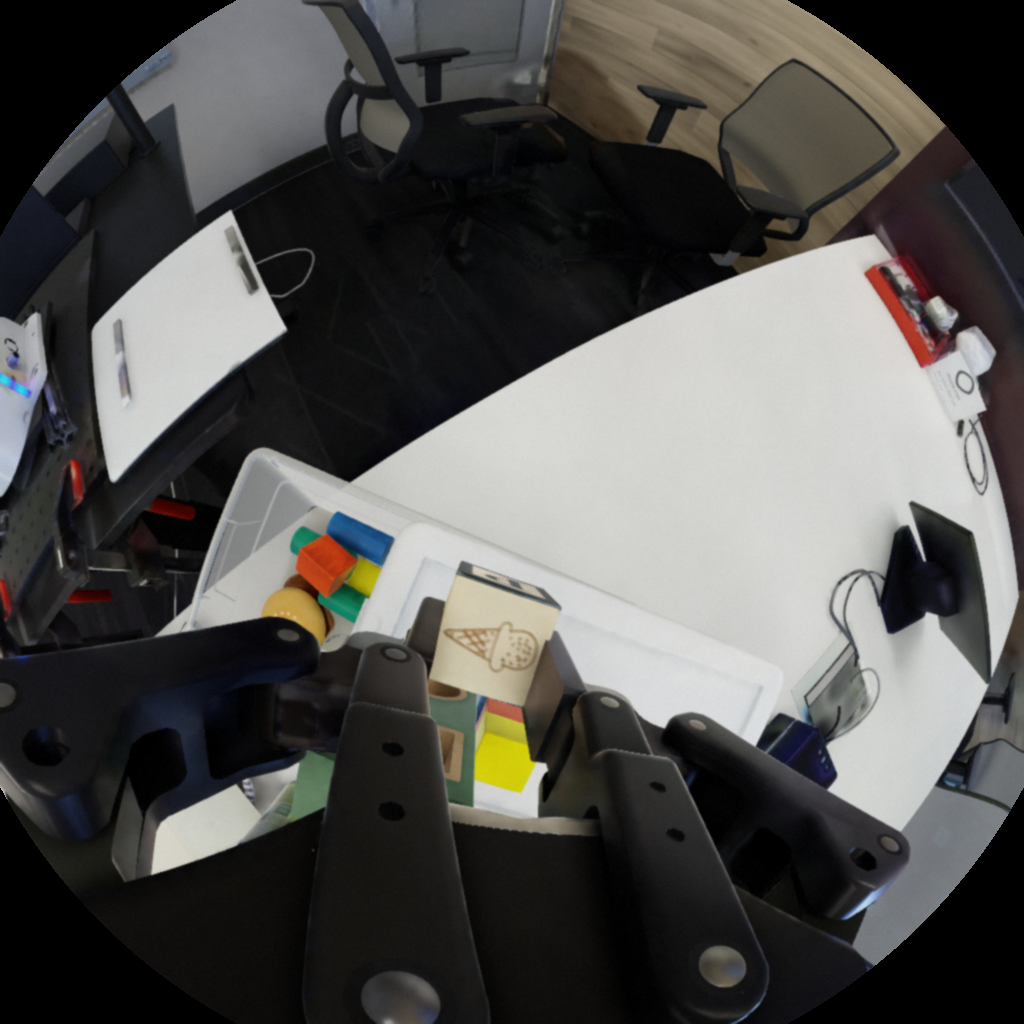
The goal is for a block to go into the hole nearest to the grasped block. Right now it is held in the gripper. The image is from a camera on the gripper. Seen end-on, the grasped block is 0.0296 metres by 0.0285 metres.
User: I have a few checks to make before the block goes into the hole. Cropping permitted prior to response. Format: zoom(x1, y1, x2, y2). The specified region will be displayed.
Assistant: zoom(330, 490, 700, 860)
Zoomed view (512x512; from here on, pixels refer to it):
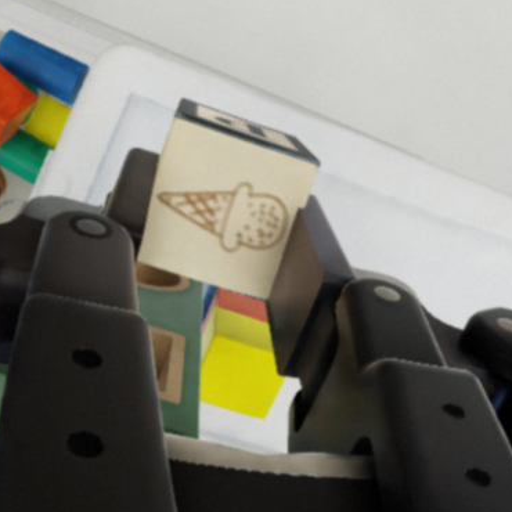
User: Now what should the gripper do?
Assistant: Swing the block's back end 5.9° to the far side, pivoting on its leading end. Turn it 2.8° clockwise, as seen from its back end. Move the block 14 mm left and 2 mm to the far side. Then push it straight in.
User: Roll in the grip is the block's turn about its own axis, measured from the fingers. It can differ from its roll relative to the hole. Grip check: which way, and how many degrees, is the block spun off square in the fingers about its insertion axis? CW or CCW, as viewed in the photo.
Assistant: CW 2.1°
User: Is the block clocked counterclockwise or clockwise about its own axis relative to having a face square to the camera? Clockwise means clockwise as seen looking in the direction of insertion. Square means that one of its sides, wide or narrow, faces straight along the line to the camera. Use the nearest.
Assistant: counterclockwise
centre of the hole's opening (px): [105, 341]
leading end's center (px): [197, 255]
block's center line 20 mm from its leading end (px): [228, 174]
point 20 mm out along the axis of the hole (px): [128, 268]
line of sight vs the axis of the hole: 63.4°
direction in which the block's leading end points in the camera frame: [-0.34, 0.94, -0.05]
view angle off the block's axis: 69.0°
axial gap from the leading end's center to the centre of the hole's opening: 29 mm
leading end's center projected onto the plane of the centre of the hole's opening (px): [161, 364]
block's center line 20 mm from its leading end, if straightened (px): [225, 171]
